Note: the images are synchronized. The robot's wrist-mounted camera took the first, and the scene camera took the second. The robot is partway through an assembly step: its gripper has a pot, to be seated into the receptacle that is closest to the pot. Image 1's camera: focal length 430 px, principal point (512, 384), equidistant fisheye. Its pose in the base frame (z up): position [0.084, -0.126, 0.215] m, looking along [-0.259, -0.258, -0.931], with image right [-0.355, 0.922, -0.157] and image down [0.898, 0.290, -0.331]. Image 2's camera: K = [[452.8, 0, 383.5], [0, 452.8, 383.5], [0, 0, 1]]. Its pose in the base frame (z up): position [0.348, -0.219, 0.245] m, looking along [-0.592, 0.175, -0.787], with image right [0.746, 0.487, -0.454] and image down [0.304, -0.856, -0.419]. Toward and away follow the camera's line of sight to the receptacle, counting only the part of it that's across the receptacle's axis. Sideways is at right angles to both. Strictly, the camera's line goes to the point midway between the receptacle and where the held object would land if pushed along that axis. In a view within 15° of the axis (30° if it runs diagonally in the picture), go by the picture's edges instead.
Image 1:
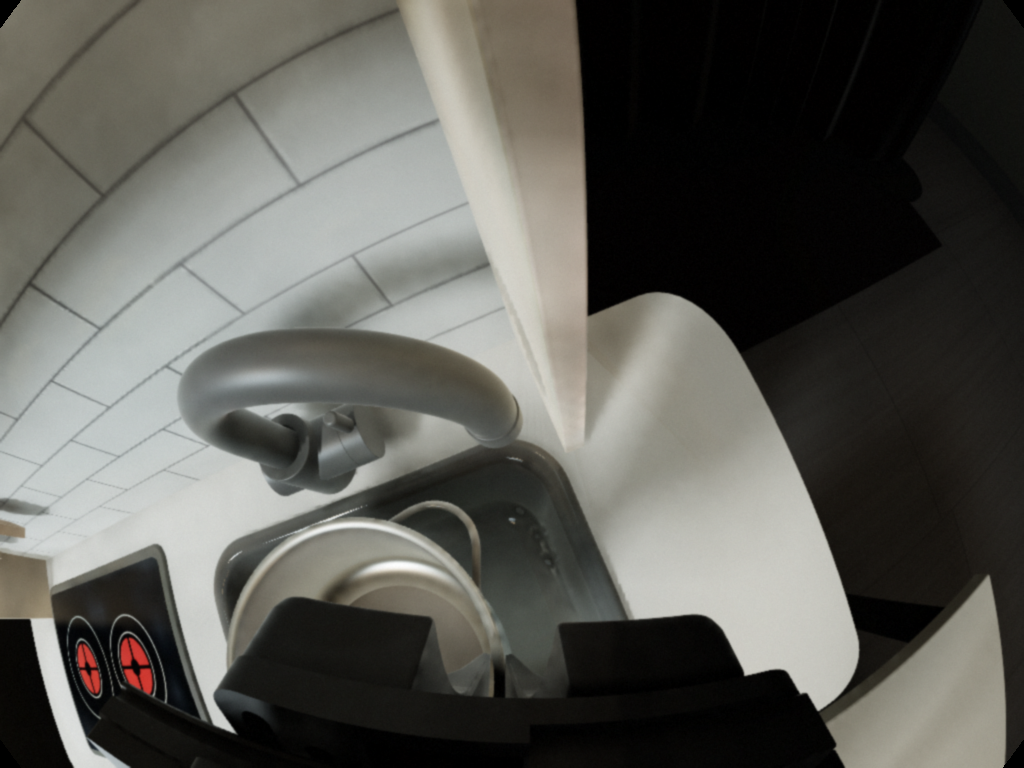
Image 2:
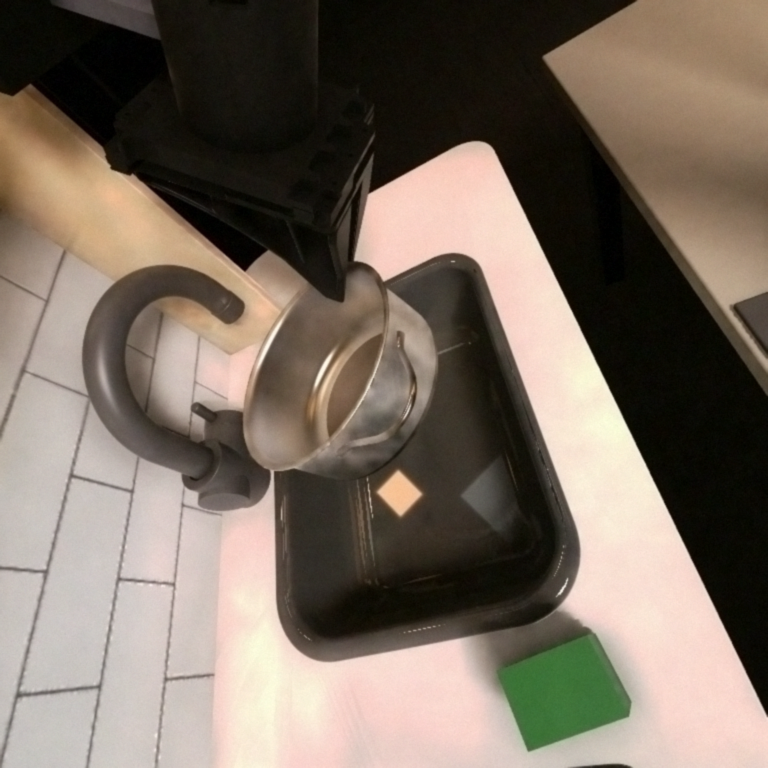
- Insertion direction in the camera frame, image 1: [0.16, 0.33, 0.93]
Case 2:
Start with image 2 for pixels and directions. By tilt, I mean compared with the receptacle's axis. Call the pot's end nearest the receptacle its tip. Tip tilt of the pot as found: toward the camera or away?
As found, the tip is tilted 12.9° toward the camera.
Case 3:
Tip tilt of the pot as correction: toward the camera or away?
As correction, the tip should be tilted 12.9° away from the camera.
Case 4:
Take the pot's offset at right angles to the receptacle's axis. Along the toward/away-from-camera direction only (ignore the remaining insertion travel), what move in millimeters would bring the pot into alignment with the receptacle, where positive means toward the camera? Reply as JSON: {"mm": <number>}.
{"mm": 10.1}
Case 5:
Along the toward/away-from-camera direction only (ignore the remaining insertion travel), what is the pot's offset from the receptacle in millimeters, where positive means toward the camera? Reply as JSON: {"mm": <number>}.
{"mm": -10.1}
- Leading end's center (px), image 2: (372, 393)
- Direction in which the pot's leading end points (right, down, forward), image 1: [0.18, 0.58, 0.79]
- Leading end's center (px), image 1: (398, 669)
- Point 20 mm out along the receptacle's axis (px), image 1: (371, 668)
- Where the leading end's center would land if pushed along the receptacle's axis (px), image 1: (415, 658)
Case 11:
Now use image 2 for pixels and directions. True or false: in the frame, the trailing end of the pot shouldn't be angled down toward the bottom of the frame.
True
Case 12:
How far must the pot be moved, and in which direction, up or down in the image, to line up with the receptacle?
11.2 mm down
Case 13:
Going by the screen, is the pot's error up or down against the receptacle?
The error is up on the screen.
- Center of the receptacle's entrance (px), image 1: (388, 658)
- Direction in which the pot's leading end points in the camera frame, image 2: [0.68, 0.37, 0.63]
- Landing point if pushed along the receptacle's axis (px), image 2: (387, 406)
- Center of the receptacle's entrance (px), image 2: (386, 427)
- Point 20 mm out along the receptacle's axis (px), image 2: (371, 416)
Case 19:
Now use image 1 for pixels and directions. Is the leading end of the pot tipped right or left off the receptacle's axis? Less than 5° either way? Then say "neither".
neither
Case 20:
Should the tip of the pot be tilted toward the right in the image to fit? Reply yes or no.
no
